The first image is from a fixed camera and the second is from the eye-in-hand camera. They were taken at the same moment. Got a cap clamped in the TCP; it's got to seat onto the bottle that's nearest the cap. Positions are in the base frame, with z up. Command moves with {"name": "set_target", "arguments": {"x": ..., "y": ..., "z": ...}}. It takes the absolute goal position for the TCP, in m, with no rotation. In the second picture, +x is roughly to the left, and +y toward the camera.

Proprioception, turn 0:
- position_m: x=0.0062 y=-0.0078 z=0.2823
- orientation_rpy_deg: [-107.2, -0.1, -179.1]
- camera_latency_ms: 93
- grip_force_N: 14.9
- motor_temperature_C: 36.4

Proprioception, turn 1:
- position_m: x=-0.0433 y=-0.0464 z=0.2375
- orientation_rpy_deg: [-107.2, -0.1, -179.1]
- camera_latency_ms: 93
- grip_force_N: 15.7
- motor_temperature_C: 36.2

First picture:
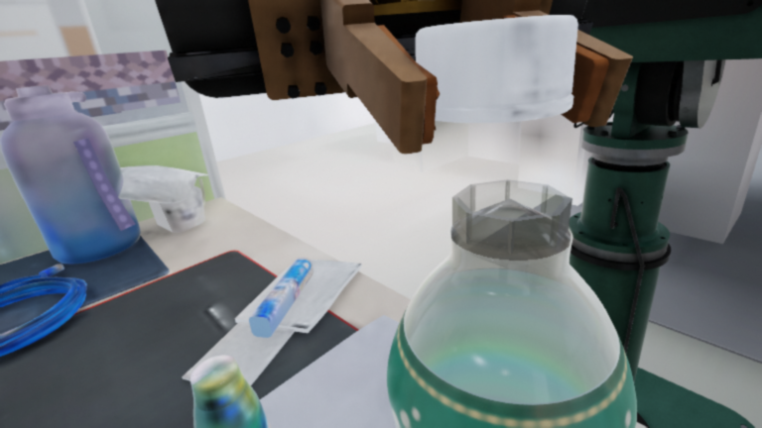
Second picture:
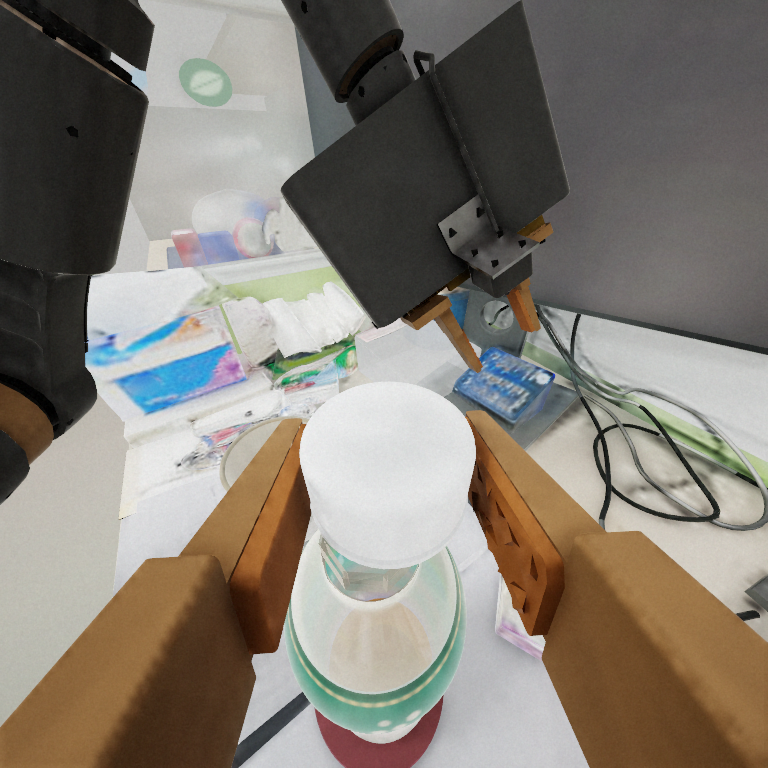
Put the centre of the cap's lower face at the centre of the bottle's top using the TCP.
{"name": "set_target", "arguments": {"x": -0.0388, "y": -0.0482, "z": 0.2179}}
